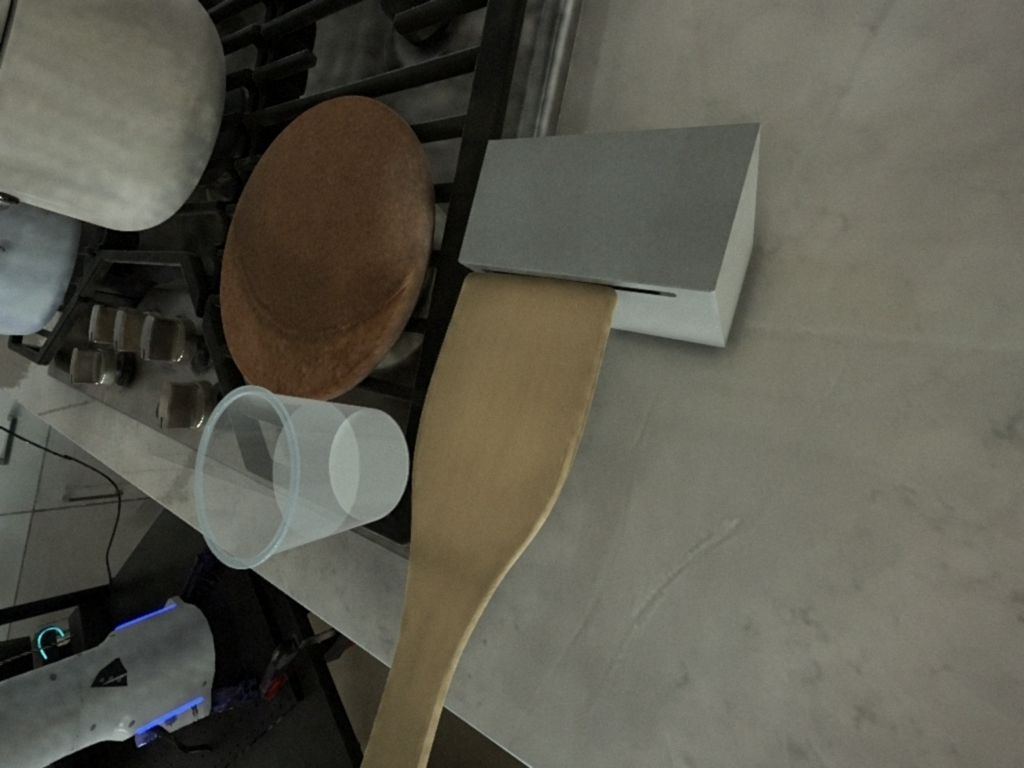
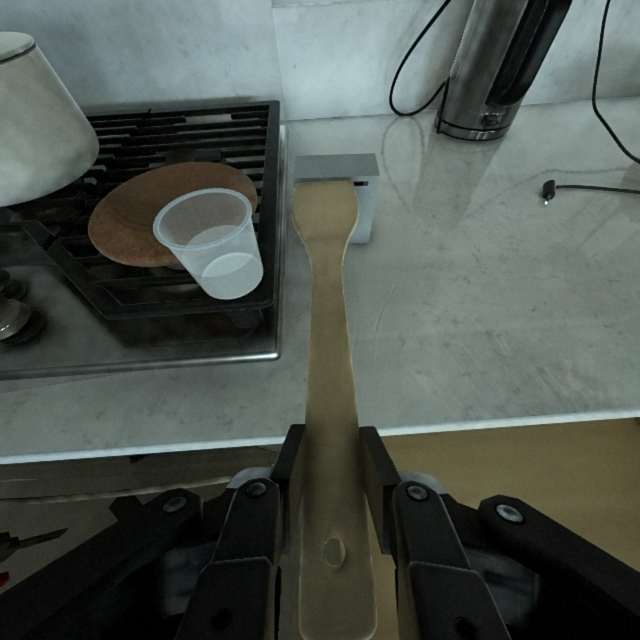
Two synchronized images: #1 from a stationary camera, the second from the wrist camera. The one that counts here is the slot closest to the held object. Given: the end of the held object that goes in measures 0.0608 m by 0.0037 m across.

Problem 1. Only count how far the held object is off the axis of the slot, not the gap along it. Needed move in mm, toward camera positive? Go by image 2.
-3.1 mm
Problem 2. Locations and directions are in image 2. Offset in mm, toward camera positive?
3.1 mm
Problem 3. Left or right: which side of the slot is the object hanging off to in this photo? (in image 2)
left
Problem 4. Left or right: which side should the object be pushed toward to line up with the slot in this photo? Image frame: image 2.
right
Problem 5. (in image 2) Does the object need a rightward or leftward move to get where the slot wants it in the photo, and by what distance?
Rightward, 10.6 mm
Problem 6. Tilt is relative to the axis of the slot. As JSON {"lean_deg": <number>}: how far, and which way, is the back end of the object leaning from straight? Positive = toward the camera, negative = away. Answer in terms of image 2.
{"lean_deg": 4}
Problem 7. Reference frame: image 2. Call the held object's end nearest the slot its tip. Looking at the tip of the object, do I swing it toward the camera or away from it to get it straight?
Toward
